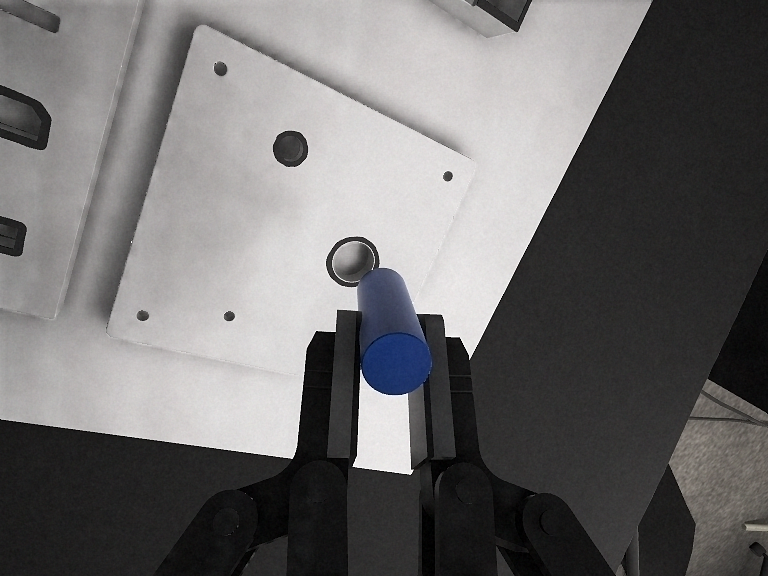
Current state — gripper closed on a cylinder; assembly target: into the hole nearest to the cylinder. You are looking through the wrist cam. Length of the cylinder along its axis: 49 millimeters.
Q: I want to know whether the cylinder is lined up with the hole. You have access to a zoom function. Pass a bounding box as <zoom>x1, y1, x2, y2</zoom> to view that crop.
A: <zoom>320, 210, 540, 430</zoom>
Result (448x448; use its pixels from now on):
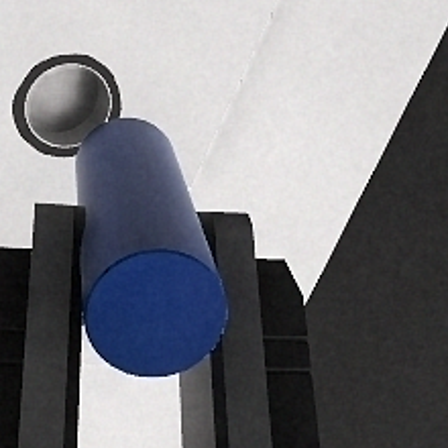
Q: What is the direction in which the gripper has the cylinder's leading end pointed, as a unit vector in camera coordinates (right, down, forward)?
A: [-0.07, -0.33, 0.94]
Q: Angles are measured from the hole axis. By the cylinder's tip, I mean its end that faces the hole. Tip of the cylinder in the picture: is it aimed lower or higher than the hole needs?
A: lower
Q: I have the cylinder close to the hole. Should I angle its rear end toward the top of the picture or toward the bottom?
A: Bottom
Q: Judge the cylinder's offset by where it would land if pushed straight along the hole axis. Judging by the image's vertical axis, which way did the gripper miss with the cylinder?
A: Up
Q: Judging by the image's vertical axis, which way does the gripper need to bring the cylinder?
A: Down
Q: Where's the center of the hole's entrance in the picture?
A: [68, 106]
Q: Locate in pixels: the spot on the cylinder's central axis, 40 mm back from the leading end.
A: [148, 279]
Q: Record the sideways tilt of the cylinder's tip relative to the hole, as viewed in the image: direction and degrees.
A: Right, 14°
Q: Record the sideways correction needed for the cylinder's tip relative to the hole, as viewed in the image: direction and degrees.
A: Left, 14°
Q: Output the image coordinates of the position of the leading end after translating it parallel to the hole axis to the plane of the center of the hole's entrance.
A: [64, 90]
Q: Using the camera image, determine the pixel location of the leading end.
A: [125, 164]
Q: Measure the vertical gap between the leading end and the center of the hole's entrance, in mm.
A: 39.9 mm
